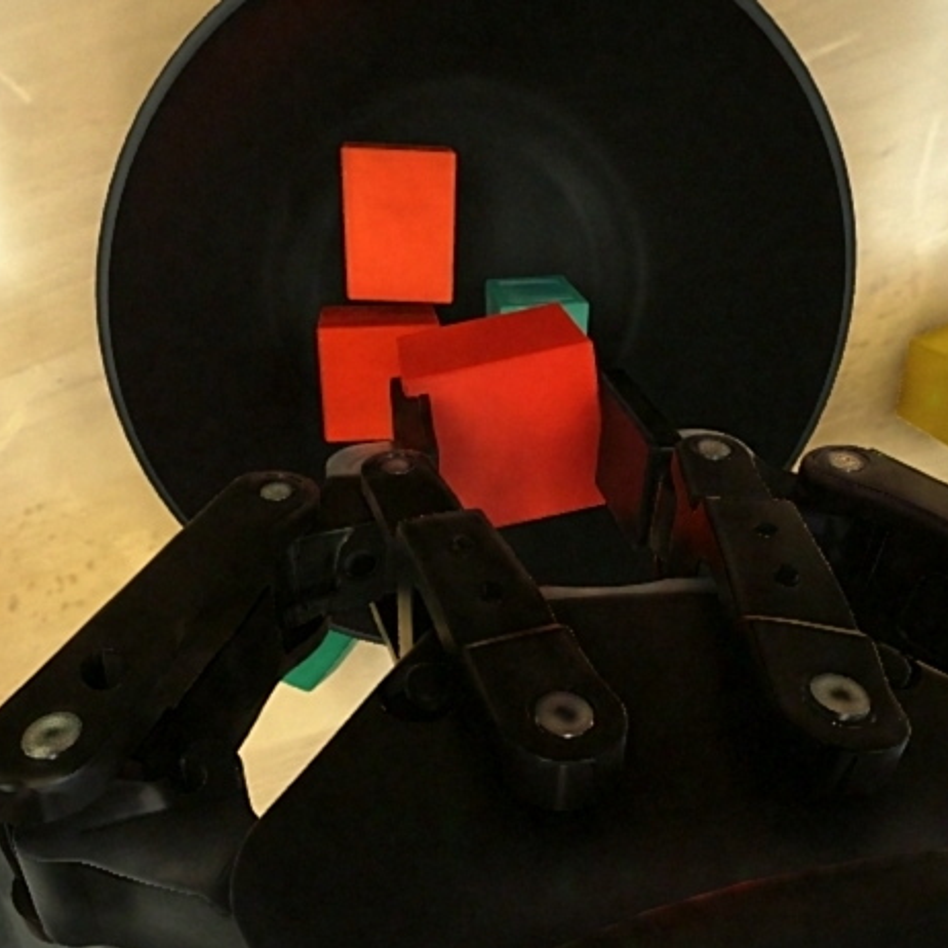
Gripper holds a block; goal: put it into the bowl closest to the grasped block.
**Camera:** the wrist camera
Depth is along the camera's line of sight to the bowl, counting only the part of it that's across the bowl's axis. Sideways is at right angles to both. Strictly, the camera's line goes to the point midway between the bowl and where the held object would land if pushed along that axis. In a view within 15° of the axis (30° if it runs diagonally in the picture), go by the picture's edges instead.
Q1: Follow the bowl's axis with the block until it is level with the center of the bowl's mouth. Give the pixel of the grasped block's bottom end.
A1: (490, 391)
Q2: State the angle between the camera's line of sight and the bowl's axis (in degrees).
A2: 18.2 degrees
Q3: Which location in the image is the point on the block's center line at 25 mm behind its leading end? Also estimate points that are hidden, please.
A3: (509, 439)
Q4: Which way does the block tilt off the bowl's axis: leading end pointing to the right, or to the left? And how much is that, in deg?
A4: Left, 0.1 degrees
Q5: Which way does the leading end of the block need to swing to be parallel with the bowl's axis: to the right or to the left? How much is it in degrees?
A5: Right, 0.1 degrees
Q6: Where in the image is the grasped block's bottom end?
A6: (491, 393)
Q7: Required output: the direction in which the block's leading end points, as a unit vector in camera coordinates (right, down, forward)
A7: [-0.07, -0.49, 0.87]
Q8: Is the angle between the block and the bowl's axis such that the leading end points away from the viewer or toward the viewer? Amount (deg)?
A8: Toward, 2.8 degrees
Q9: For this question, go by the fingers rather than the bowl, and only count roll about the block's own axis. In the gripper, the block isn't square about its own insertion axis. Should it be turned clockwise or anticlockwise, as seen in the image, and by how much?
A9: clockwise, 12.2°
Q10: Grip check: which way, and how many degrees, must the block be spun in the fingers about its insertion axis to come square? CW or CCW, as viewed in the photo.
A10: CW 12.2°
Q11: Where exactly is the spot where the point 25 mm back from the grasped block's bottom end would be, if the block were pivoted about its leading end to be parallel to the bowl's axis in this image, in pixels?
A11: (507, 434)
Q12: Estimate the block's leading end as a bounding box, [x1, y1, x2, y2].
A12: [394, 296, 578, 480]
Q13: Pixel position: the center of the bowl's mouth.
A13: (481, 355)
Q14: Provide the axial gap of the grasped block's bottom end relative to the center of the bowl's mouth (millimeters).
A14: 1.3 mm
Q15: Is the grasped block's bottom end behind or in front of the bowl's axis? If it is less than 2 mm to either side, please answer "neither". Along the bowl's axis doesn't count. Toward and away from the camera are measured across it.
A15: Behind
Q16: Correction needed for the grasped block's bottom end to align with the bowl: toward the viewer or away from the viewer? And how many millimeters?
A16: Toward, 8.9 mm
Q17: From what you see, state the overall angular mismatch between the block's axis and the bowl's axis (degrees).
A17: 2.8 degrees
